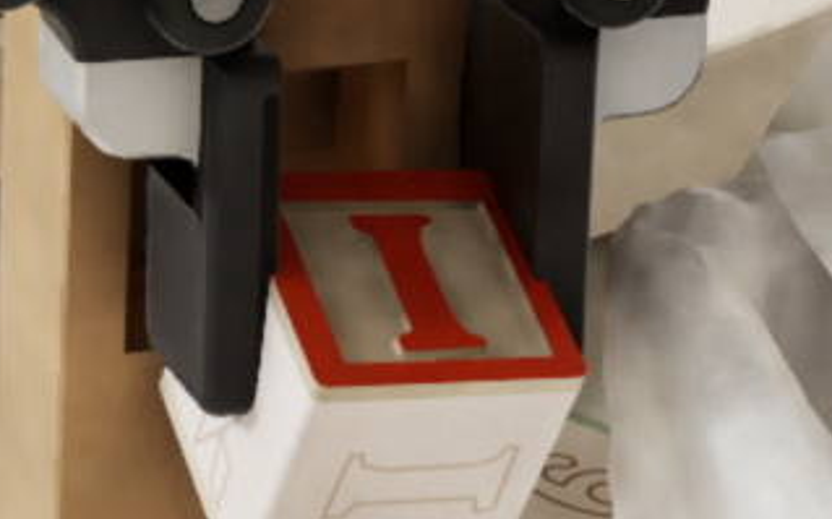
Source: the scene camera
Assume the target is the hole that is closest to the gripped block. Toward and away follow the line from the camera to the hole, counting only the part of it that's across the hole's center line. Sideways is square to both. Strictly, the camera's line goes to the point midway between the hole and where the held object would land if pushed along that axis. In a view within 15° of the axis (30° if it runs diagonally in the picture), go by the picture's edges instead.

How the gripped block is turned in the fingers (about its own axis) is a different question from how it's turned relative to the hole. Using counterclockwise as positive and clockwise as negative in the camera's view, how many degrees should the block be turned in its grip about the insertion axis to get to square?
+6.9°

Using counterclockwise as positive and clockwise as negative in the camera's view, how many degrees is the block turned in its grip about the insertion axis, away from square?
-6.9°

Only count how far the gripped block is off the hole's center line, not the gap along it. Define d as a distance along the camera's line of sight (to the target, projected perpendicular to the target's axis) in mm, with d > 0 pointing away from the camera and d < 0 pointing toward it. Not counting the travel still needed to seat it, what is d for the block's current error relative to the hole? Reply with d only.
7

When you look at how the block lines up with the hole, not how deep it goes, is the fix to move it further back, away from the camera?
No

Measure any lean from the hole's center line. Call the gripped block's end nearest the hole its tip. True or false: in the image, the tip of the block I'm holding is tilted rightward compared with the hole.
True

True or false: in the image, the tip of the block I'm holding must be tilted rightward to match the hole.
False

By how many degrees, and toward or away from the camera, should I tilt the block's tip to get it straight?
13.9 degrees, away from the camera.

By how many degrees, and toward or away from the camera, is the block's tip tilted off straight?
13.9 degrees, toward the camera.

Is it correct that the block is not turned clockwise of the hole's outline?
No

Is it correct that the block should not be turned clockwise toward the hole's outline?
Yes
